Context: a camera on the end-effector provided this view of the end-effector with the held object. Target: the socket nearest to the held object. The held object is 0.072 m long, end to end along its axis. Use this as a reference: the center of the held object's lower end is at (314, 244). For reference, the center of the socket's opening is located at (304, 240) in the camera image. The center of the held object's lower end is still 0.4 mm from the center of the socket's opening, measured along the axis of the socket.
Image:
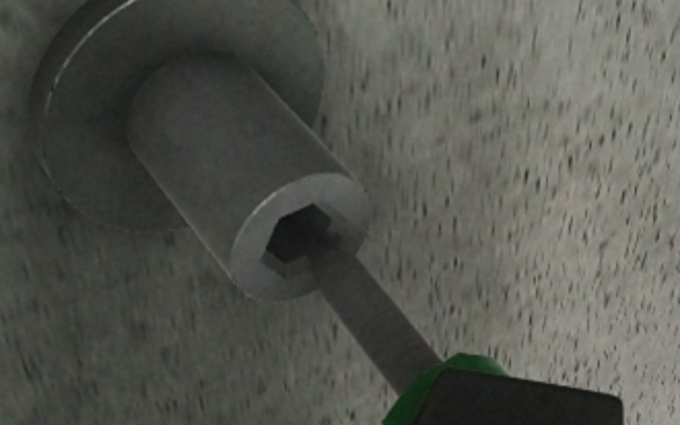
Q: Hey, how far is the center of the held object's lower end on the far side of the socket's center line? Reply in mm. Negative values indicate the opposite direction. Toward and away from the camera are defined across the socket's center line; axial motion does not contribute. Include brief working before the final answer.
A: Leading end at (314, 244), socket at (304, 240)
Gap along the axis ≈ 0.4 mm
Pushed straight in, it lands at (313, 243)
Its miss has a component of 7.7 px further from the camera
Scale that way ≈ 4.66 px/mm
Offset = 7.7 / 4.66 = 1.7 mm
Final answer: 1.7
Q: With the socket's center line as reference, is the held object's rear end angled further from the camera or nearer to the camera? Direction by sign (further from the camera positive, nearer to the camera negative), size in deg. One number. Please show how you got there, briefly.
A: If it were straight, the held object would be seen about 50° from end-on
It's seen about 50° from end-on
Its rear end leans 50 - 50 = 0°
Final answer: 0
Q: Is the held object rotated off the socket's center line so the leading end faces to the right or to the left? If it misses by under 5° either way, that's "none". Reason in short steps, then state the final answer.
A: Leading end at (314, 244)
20 mm back along its center line: (388, 338)
If it were straight, that would be at (392, 335)
The difference has a component of 5.2 px to the left
At about 7.85 px/mm, that's 5.2 / 7.85 = 0.7 mm
Its rear end leans asin(0.7 / 20) = 2° that way, so its leading end points to the right
Final answer: none
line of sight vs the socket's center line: 50°
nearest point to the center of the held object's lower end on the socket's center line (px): (306, 241)
